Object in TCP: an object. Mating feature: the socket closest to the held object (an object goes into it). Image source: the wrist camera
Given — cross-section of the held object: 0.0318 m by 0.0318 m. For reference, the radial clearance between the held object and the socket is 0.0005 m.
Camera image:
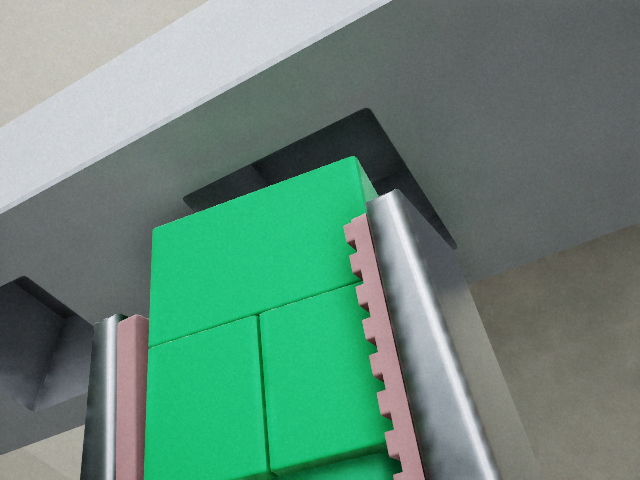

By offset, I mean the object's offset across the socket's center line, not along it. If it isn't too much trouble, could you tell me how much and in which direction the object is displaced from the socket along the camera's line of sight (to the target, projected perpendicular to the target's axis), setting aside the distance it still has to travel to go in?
0.7 mm away from the camera
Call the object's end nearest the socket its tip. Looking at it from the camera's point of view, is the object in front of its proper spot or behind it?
behind
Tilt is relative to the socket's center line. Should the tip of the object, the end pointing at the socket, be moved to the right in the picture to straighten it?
Yes
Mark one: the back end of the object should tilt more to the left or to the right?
left
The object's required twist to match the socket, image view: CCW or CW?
CCW
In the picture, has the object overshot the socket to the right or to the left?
It has overshot to the left.
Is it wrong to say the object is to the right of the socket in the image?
Yes
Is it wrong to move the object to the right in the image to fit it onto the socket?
No
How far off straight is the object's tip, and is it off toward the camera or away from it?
10°, toward the camera
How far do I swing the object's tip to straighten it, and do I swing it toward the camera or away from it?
10°, away from the camera
